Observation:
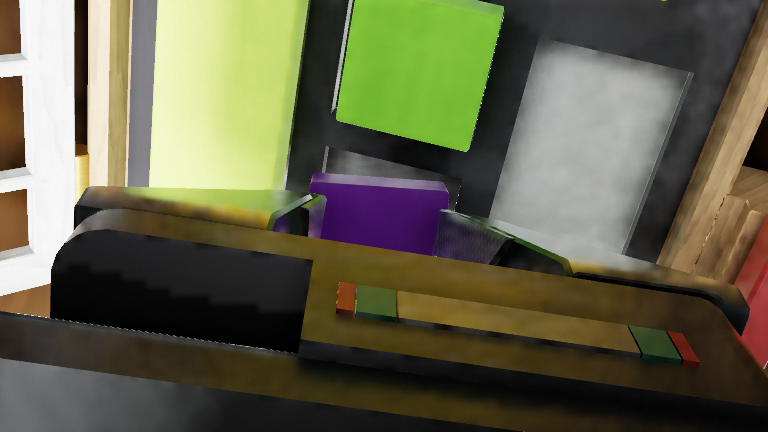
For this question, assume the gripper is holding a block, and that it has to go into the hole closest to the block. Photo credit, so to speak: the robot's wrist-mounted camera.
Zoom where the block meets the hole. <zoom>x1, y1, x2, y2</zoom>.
<zoom>210, 50, 490, 330</zoom>
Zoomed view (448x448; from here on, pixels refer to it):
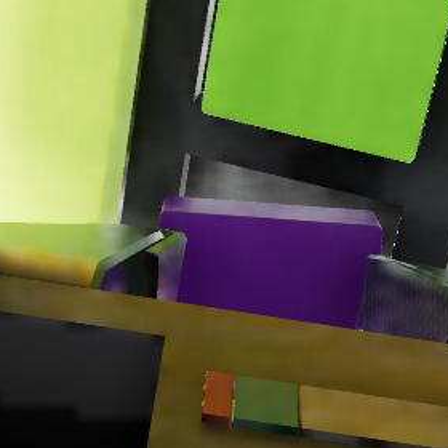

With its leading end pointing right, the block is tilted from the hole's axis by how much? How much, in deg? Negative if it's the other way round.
-6

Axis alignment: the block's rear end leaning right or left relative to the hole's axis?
right

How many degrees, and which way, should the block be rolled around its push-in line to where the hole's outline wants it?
7° clockwise.

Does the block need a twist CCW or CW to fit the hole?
It needs a 7° twist CW.

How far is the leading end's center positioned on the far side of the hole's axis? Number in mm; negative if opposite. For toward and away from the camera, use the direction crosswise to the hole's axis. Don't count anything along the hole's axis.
-0.4

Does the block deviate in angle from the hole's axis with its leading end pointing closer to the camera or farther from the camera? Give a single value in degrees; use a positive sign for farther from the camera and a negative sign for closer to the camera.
18

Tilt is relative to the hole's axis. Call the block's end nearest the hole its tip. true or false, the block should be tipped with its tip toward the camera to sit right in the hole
true

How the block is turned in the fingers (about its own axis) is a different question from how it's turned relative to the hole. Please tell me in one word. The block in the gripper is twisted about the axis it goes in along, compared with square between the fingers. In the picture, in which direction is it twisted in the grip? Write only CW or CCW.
CCW

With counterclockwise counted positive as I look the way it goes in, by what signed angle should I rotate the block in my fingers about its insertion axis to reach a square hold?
-5°
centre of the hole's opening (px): x=274, y=275
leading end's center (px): x=262, y=304
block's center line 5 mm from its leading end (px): x=262, y=314
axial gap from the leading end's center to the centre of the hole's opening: 8.8 mm
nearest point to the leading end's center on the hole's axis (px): x=262, y=307
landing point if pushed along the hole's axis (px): x=274, y=272
